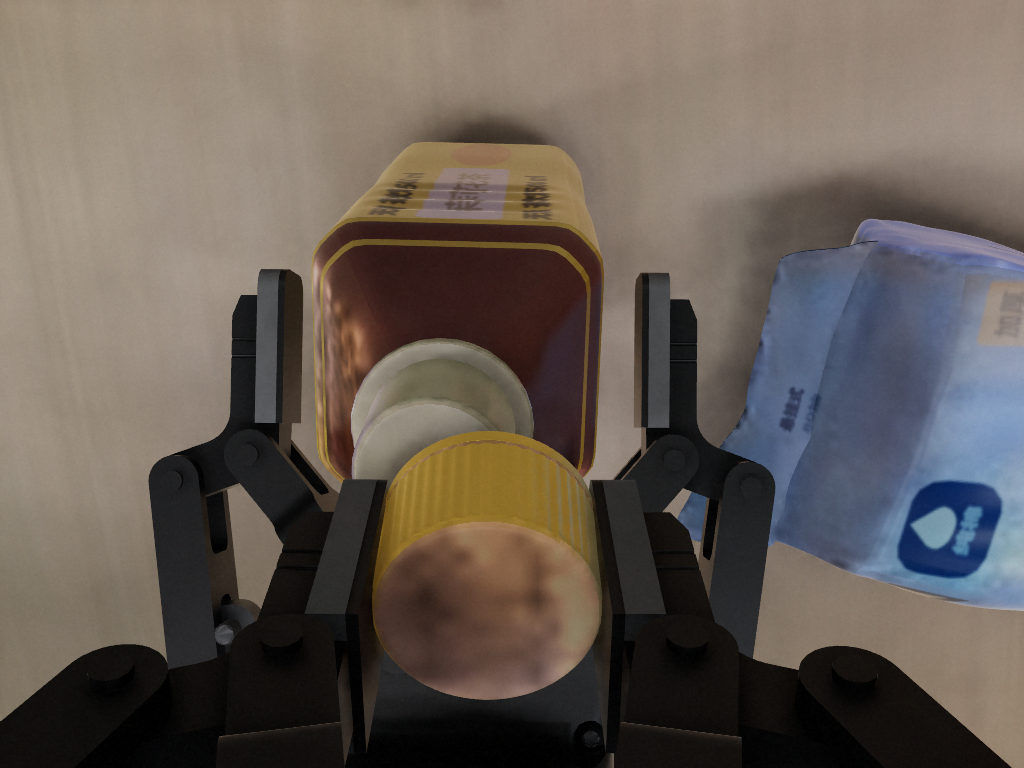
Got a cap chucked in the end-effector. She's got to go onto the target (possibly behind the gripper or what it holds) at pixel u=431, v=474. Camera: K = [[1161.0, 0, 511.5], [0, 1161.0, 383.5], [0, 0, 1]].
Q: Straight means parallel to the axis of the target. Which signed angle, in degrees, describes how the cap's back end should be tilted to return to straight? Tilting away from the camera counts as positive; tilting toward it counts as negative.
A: -9.7°
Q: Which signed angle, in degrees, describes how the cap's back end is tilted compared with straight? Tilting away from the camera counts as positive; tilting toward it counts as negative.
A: +9.7°
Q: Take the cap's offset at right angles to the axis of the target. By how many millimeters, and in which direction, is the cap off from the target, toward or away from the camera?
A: 2.7 mm away from the camera
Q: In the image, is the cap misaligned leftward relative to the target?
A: No
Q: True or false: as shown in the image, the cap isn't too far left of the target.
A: True
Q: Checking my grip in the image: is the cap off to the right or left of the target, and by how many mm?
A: Right, 9.9 mm
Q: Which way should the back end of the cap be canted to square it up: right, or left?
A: It should be canted left.
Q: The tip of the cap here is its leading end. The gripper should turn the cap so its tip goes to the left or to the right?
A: So the tip goes to the right.
